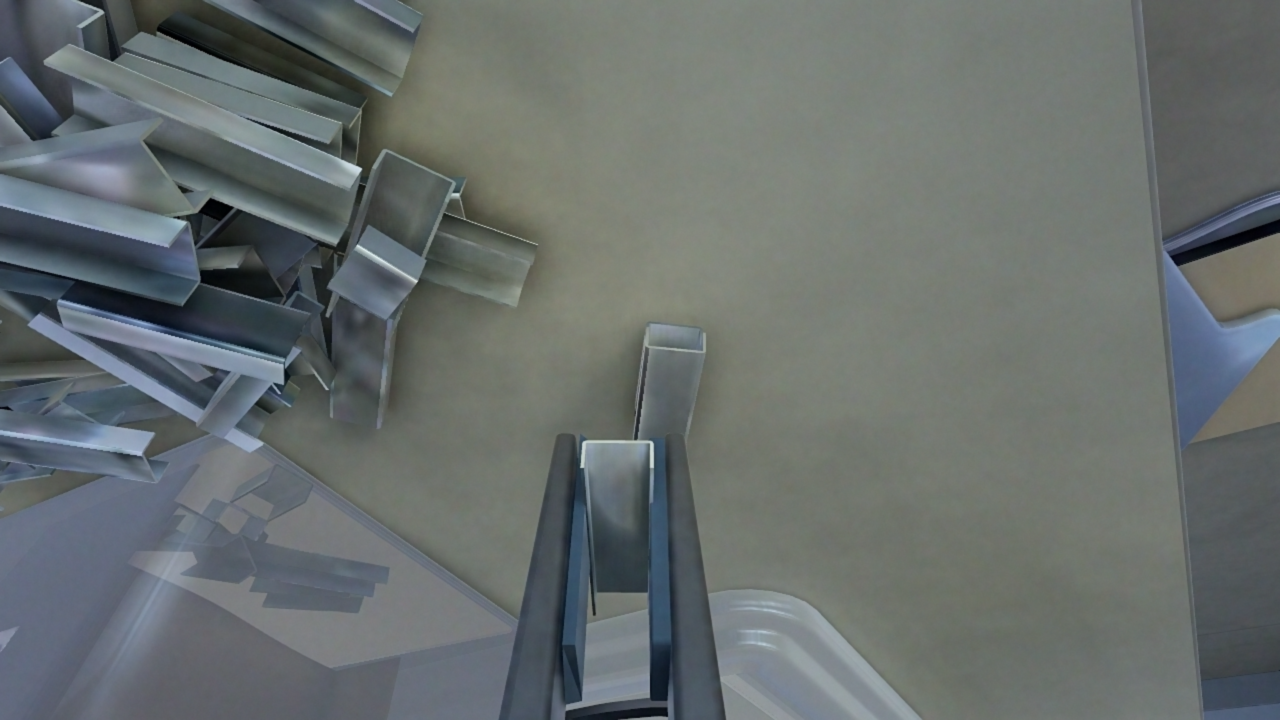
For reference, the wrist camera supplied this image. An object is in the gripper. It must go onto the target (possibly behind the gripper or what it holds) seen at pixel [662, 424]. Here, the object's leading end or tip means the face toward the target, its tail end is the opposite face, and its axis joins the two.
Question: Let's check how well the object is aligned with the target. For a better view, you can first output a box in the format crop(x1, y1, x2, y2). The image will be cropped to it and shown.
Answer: crop(390, 200, 820, 630)
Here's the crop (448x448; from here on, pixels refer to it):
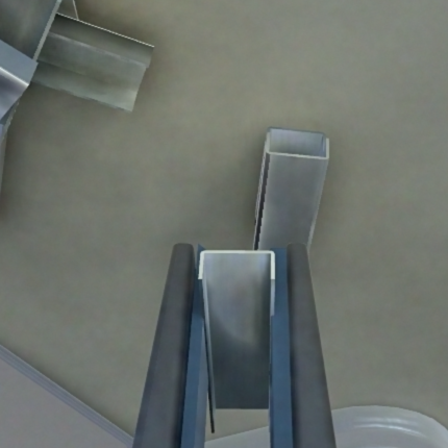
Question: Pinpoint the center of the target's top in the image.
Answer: (284, 234)
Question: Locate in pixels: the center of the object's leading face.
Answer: (240, 337)
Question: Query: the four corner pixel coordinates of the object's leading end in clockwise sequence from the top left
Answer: (200, 250), (274, 250), (271, 406), (212, 406)
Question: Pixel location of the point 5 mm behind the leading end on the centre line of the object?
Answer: (239, 359)
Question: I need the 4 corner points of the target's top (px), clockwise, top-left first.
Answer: (264, 152), (330, 159), (300, 299), (247, 294)
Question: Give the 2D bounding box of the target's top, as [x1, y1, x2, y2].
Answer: [247, 152, 330, 299]
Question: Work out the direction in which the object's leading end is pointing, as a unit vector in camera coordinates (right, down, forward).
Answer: [0.00, -0.67, 0.74]
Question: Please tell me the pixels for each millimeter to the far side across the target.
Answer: 2.9
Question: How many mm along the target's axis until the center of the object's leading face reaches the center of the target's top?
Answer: 28 mm
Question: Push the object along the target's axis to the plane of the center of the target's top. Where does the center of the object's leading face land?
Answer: (249, 227)
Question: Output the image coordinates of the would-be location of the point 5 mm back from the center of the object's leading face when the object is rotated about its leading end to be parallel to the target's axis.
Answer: (238, 360)
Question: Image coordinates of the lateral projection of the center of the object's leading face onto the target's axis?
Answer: (279, 344)
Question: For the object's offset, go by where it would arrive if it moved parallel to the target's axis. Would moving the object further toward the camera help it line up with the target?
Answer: No
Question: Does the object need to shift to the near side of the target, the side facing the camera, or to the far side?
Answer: far
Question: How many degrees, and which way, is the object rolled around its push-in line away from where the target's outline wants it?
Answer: 5° counterclockwise.
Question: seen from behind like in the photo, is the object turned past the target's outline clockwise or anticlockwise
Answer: anticlockwise
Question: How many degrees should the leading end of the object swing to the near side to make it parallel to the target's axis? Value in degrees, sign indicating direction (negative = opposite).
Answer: 4
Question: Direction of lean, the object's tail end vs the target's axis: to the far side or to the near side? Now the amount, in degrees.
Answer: near side, 4°
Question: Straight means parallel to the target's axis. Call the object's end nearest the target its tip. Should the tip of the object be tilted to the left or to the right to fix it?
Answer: The tip should be tilted to the right.
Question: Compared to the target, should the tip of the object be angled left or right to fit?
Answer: Right.
